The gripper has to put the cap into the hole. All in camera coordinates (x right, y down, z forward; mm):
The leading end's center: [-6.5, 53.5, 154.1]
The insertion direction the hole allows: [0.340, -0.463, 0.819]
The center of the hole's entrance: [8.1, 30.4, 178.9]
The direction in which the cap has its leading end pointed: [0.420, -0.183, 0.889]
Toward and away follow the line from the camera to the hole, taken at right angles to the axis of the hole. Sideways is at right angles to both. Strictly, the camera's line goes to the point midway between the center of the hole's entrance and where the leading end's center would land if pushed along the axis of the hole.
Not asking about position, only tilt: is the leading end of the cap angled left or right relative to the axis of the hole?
Right
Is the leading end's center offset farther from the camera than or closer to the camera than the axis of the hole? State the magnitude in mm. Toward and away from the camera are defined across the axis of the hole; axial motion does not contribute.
Farther, 8 mm
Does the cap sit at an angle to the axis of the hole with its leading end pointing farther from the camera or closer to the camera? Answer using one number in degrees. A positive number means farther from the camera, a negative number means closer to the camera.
13
